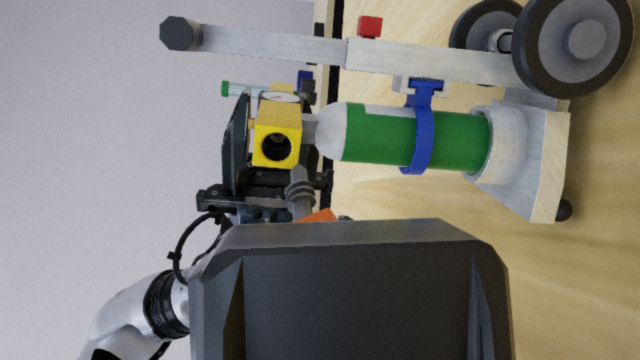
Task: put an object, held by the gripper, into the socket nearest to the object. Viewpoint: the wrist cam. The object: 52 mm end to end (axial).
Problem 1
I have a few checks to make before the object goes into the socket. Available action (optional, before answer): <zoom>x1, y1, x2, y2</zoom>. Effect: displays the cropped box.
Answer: <zoom>220, 110, 350, 240</zoom>
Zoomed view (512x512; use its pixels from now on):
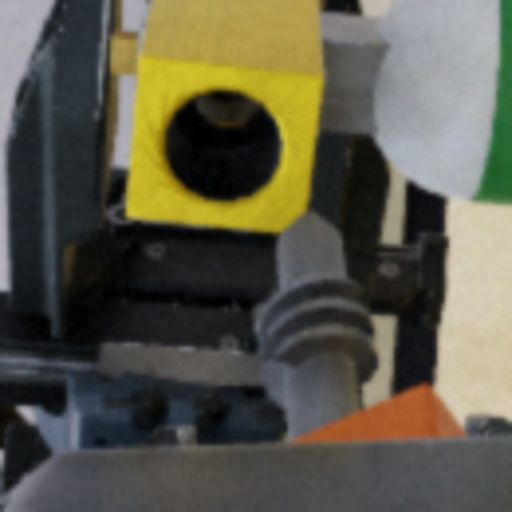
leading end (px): (308, 219)
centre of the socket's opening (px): (222, 147)
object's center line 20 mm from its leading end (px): (317, 341)
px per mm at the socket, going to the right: 9.2
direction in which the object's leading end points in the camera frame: [-0.08, -0.64, 0.76]
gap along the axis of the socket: 2.9 mm
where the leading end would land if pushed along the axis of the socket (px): (307, 209)
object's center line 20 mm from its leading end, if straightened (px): (313, 298)
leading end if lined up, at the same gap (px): (222, 157)
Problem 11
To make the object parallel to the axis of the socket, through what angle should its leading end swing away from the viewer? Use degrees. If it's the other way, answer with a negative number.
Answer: 15
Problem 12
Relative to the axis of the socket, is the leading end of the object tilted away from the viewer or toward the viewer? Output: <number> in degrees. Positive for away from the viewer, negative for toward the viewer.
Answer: -15
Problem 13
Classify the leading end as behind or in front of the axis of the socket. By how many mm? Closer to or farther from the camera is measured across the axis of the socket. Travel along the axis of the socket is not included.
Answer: behind, 7.4 mm
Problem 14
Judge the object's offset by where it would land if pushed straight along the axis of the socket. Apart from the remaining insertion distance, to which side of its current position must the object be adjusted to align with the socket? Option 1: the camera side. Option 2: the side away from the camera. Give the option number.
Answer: 1
